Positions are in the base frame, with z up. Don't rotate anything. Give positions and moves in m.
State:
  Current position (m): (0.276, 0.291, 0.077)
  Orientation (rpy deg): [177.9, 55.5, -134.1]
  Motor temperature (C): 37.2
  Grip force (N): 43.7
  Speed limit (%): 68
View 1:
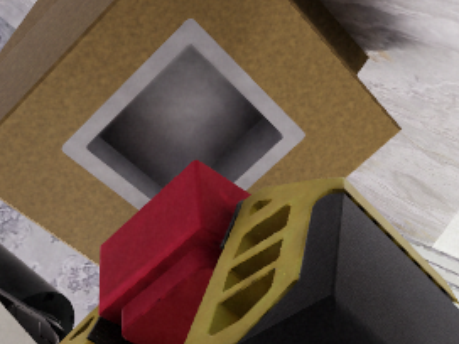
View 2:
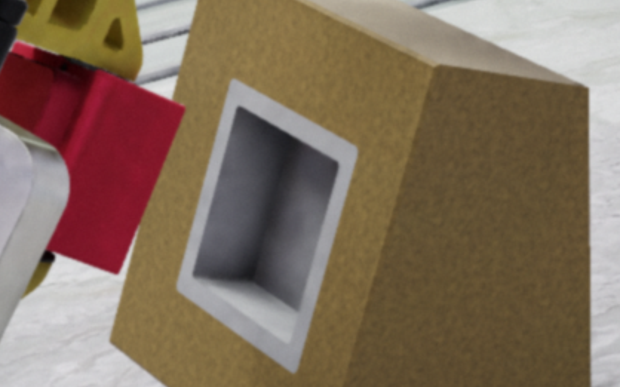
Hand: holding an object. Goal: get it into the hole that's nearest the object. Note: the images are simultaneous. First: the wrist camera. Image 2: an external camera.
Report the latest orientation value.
[177.9, 55.5, -134.1]

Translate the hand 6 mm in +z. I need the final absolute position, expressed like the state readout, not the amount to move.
(0.276, 0.291, 0.083)
